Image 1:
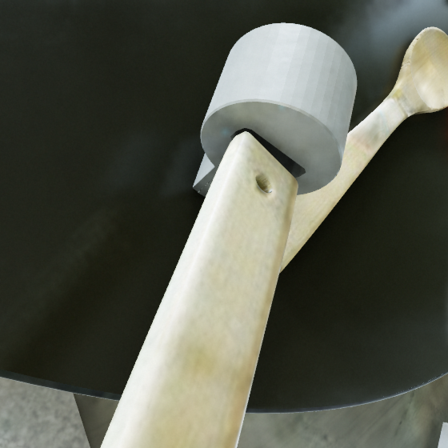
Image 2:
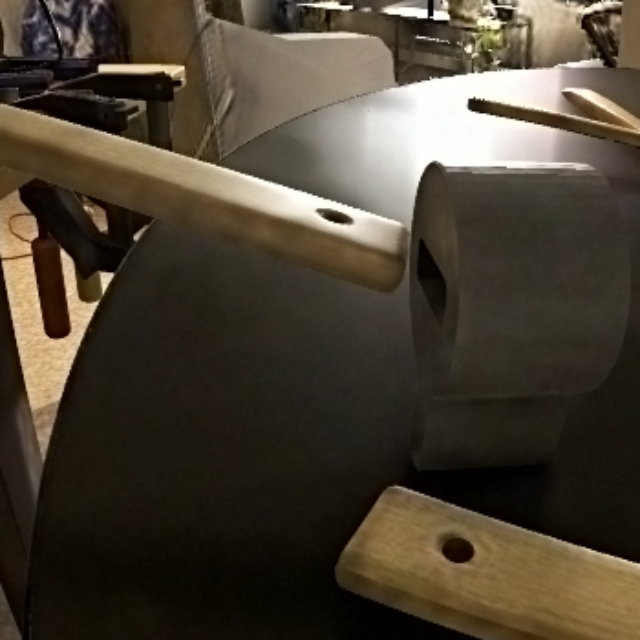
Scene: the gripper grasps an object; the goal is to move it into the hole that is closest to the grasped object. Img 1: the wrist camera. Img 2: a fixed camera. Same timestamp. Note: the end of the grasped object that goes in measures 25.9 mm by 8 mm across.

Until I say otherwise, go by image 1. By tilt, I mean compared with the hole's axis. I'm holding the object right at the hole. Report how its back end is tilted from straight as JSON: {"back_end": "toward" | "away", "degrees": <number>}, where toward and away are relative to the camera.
{"back_end": "toward", "degrees": 18}
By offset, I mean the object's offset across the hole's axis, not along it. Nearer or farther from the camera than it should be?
nearer
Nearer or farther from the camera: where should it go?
farther
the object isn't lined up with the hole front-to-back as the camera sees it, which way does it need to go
back, away from the camera
